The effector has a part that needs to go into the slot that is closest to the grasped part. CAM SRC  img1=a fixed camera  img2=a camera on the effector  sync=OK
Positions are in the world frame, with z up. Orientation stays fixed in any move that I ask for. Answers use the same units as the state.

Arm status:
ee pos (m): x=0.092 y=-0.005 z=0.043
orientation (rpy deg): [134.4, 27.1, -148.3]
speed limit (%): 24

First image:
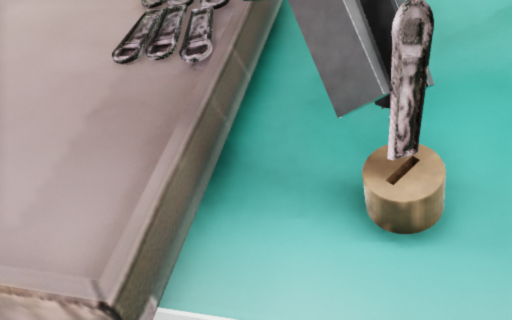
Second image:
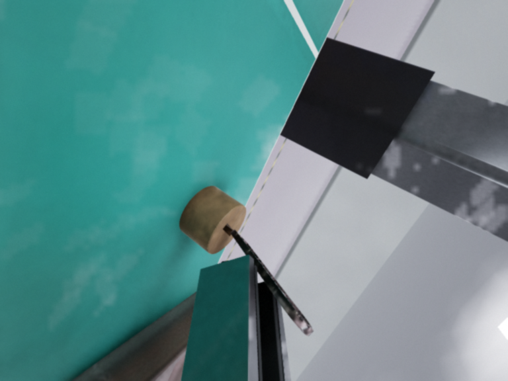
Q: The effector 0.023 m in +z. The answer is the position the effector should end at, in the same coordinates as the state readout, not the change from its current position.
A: x=0.092 y=-0.005 z=0.066

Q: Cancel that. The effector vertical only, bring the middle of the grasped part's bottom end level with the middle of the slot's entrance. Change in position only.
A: x=0.000 y=0.000 z=-0.008
